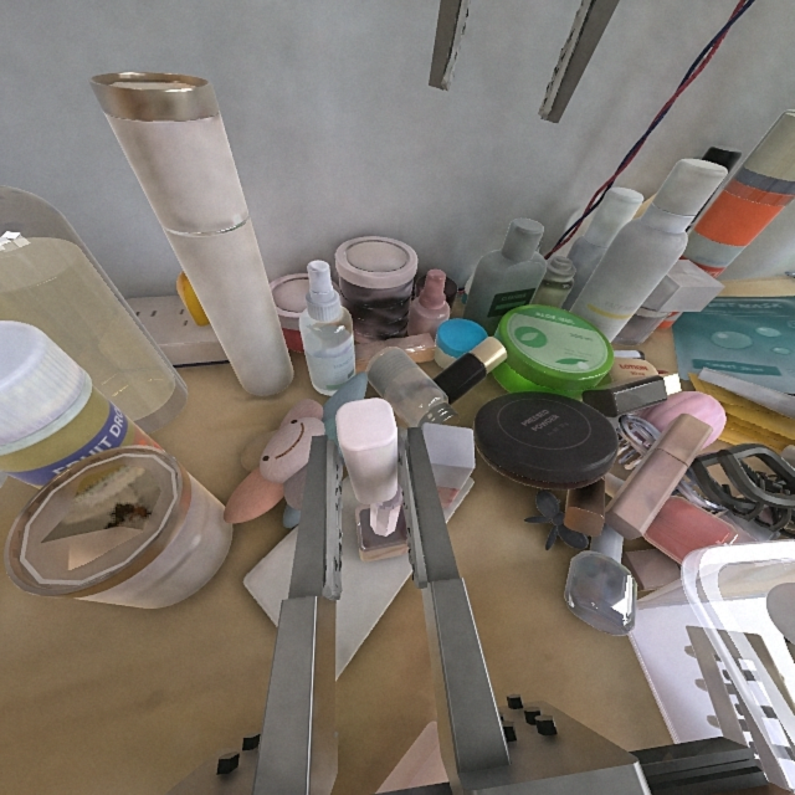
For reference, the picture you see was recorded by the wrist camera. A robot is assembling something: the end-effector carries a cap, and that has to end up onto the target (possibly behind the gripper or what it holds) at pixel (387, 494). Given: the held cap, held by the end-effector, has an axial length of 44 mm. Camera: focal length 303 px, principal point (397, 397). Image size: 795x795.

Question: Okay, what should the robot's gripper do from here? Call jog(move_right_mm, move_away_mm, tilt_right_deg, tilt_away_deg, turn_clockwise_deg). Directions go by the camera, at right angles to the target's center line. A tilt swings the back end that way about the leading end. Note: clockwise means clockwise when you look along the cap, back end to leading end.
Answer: jog(5.4, 1.4, 4, 1, 0)
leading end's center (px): (374, 482)
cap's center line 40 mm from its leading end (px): (366, 427)
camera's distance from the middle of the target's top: 13.6 cm
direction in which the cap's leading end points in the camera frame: [0.00, 0.61, 0.79]
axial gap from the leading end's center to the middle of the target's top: 15 mm
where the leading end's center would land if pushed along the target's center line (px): (374, 496)
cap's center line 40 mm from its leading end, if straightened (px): (376, 425)
